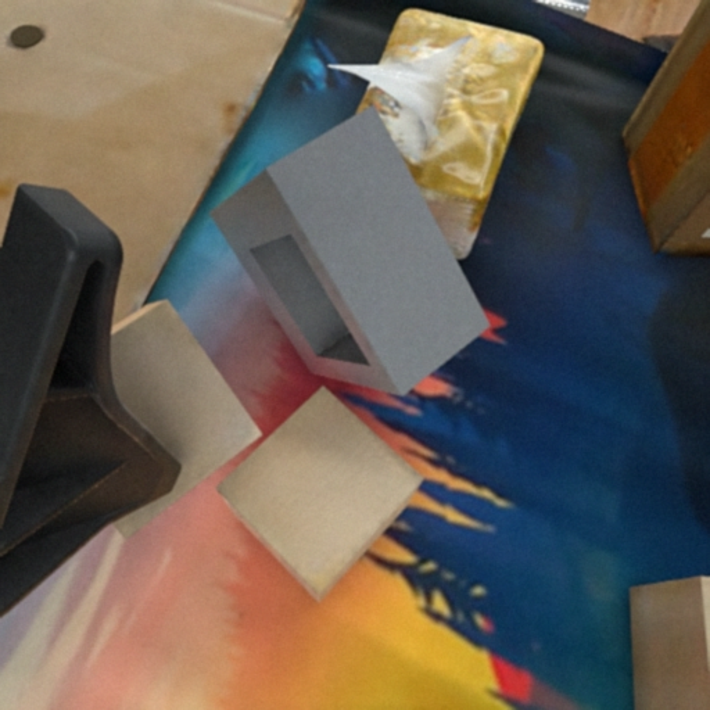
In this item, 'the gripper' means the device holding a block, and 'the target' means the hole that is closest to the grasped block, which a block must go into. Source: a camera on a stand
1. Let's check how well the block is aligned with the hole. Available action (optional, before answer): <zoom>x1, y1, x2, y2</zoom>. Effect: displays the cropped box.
<zoom>20, 150, 370, 500</zoom>
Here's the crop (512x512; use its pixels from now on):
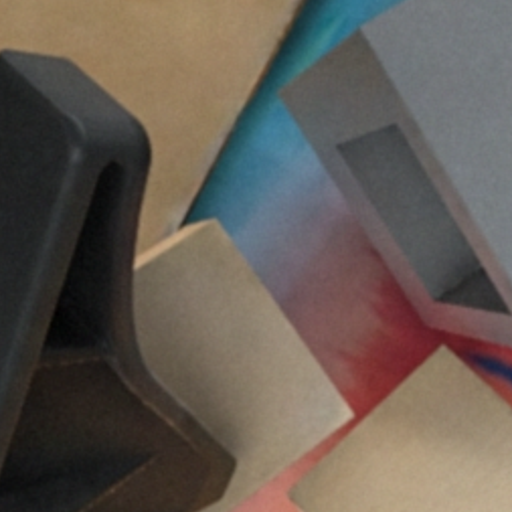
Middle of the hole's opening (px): (417, 224)
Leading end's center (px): (265, 312)
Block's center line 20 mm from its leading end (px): (201, 357)
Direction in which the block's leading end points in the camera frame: [0.75, -0.58, 0.32]
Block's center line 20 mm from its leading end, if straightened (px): (200, 357)
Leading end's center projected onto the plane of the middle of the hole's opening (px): (414, 210)
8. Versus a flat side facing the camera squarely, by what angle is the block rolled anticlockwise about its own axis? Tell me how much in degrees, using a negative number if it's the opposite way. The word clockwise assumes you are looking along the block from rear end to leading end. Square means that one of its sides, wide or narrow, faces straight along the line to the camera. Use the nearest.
-9
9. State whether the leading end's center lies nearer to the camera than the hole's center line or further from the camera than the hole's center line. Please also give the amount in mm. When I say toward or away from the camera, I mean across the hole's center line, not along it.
5.0 mm nearer
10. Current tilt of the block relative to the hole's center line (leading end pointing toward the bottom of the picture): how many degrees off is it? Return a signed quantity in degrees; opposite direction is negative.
0
